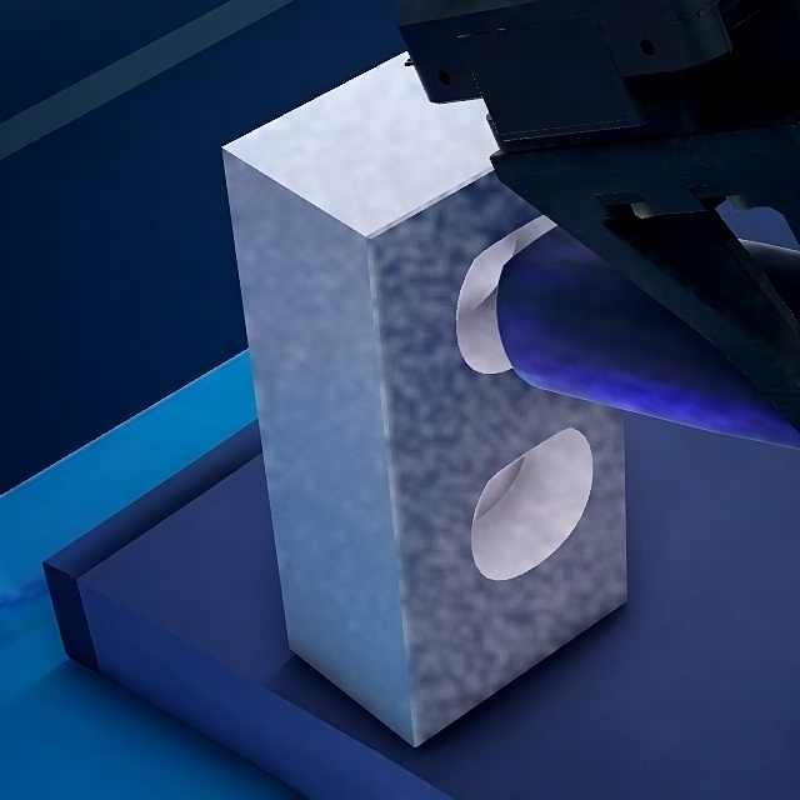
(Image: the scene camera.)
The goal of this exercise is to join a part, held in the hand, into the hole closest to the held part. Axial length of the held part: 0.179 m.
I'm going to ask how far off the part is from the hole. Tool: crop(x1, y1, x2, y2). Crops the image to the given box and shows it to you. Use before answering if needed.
crop(390, 110, 710, 430)
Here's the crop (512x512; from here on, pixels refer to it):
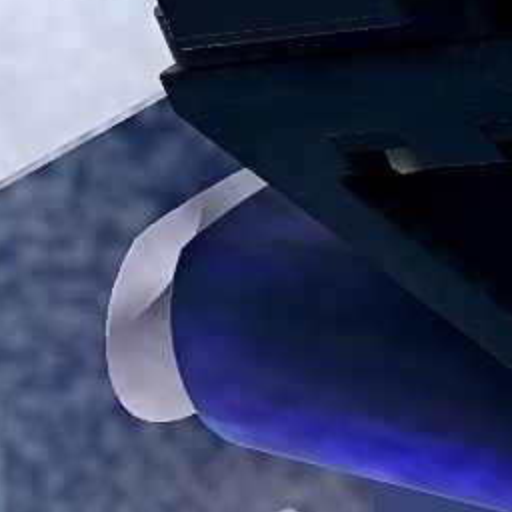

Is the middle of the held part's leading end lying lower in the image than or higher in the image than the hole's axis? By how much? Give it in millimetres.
higher, 2.0 mm

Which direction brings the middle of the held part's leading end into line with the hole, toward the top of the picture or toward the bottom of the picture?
down

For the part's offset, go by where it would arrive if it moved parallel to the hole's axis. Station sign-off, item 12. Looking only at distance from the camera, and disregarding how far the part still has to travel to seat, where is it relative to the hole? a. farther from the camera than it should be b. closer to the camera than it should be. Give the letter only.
a

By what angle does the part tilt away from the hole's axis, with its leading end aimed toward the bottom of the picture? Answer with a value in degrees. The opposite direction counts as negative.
13.5

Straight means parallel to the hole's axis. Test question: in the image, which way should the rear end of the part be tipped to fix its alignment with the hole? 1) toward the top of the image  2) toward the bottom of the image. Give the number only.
2

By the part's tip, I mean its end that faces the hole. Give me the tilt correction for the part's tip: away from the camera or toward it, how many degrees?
Toward the camera, 9.6°

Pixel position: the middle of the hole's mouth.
(212, 289)

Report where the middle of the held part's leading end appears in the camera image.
(267, 302)

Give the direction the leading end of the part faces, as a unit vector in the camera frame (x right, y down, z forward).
[-0.66, -0.18, 0.73]

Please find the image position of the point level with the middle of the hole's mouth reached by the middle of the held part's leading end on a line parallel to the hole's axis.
(231, 280)

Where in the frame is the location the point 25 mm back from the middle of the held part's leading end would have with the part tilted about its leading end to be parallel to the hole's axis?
(420, 394)
